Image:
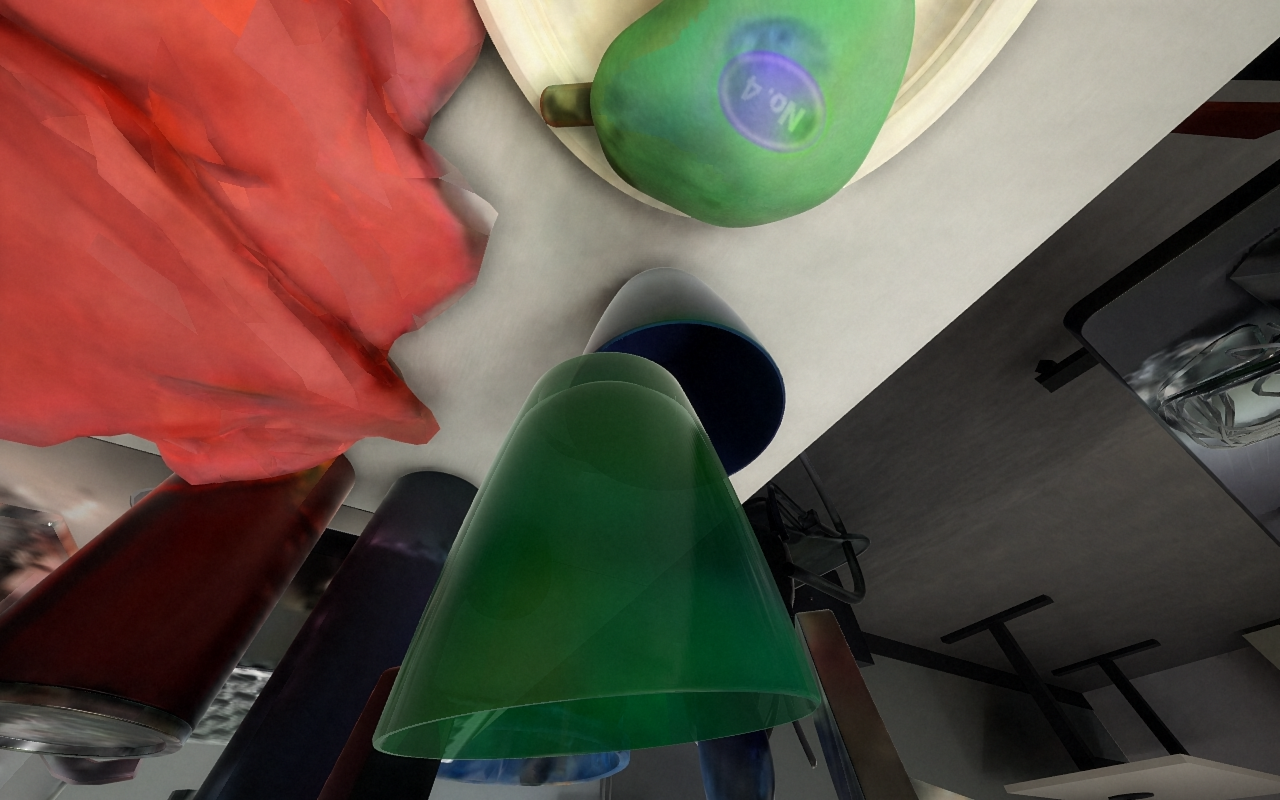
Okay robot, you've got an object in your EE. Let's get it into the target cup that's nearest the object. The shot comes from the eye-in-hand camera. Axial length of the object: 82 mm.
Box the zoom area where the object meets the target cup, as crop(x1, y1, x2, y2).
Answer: crop(160, 80, 880, 800)
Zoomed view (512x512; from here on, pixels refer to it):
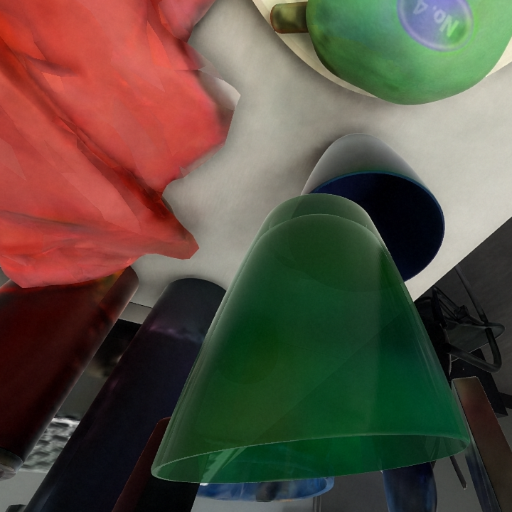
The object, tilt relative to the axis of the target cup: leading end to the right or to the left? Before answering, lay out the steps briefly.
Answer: Leading end at (318, 235)
50 mm back along its center line: (321, 343)
If it were straight, that would be at (311, 334)
The difference has a component of 8.7 px to the right
At about 3.01 px/mm, that's 8.7 / 3.01 = 2.9 mm
Its rear end leans asin(2.9 / 50) = 3° that way, so its leading end points to the left
Answer: left
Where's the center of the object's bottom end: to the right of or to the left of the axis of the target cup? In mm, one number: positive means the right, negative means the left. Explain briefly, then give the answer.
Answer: Leading end at (318, 235), target cup at (366, 240)
Gap along the axis ≈ 8.0 mm
Pushed straight in, it lands at (319, 224)
Its miss has a component of 46.6 px to the left
Scale that way ≈ 2.03 px/mm
Offset = 46.6 / 2.03 = 23.0 mm
Answer: -23.0
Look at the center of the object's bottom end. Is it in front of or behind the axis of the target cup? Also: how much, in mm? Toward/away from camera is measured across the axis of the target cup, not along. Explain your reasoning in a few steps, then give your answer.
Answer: Leading end at (318, 235), target cup at (366, 240)
Gap along the axis ≈ 8.0 mm
Pushed straight in, it lands at (319, 224)
Its miss has a component of 17.4 px toward the viewer
Scale that way ≈ 1.56 px/mm
Offset = 17.4 / 1.56 = 11.2 mm
Answer: 11.2 mm in front
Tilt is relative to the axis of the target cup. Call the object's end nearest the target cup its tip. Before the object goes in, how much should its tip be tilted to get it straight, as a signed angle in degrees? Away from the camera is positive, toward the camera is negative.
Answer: +7°
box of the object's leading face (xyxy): [261, 191, 373, 268]
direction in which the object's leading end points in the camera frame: [-0.08, -0.71, 0.70]
